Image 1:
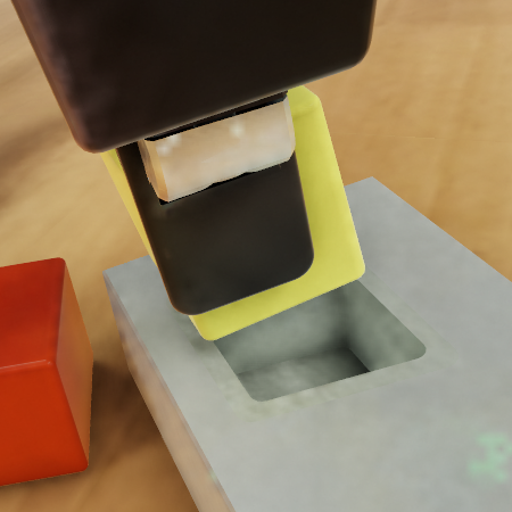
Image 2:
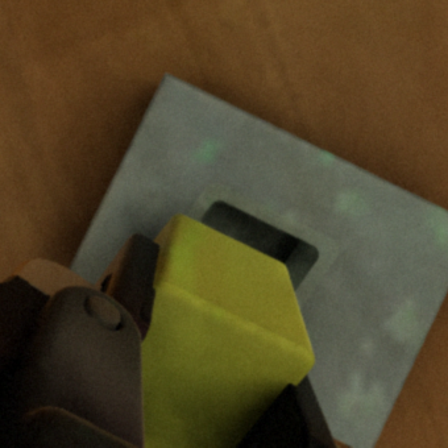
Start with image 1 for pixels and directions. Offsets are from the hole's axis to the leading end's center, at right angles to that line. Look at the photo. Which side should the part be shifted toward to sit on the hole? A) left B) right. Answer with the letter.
B
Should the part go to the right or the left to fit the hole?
It should go to the right.
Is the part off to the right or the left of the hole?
It's off to the left.
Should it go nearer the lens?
Yes
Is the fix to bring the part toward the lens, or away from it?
Toward the lens, 6.4 mm.
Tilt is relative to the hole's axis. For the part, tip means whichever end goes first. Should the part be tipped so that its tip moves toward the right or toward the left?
Its tip should move toward the left.
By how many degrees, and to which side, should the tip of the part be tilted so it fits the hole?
9° to the left
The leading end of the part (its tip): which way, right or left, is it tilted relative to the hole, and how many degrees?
Right, 9°
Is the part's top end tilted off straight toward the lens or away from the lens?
Toward the lens, 6 degrees.
